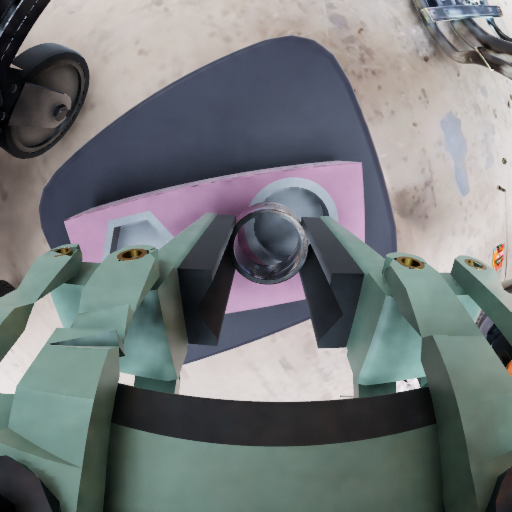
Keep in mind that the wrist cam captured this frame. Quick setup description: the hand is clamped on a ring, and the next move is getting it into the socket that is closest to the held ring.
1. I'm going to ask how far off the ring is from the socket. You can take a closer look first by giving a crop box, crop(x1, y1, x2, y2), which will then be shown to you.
crop(150, 120, 410, 380)
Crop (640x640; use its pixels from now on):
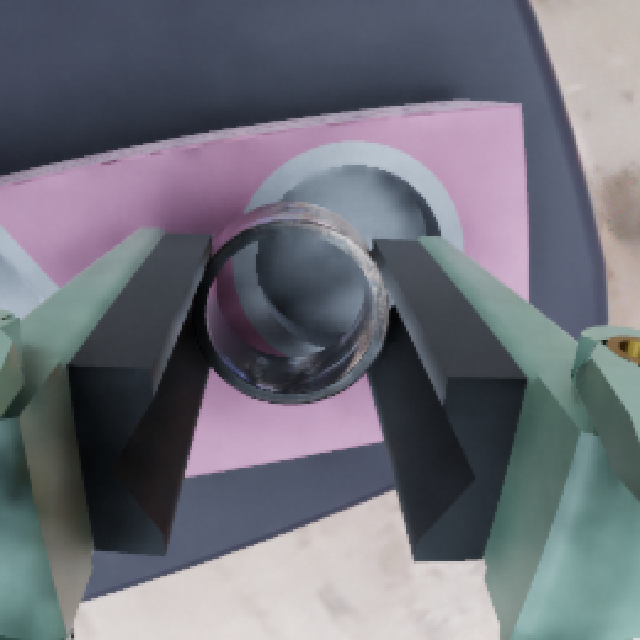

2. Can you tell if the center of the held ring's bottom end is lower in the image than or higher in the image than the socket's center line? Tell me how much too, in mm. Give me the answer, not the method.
lower, 3.5 mm

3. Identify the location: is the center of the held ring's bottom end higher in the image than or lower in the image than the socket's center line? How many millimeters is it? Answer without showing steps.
lower, 3.5 mm

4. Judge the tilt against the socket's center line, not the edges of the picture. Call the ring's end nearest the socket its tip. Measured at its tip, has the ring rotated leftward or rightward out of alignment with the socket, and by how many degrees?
Rightward, 7.3°

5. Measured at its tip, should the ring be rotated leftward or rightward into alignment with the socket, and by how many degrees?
Leftward, 7.3°

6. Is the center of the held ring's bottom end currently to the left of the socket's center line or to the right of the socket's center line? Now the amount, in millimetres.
left, 11.4 mm

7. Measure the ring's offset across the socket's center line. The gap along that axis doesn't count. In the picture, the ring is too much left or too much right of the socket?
Too much left
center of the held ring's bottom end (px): (290, 288)
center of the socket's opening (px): (352, 261)
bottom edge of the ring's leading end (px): (289, 368)
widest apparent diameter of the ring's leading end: 175 px
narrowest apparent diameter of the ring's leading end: 166 px
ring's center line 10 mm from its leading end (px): (291, 308)
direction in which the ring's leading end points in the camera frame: [0.04, -0.37, 0.93]
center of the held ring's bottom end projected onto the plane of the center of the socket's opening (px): (287, 281)
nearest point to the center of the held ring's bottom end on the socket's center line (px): (357, 267)
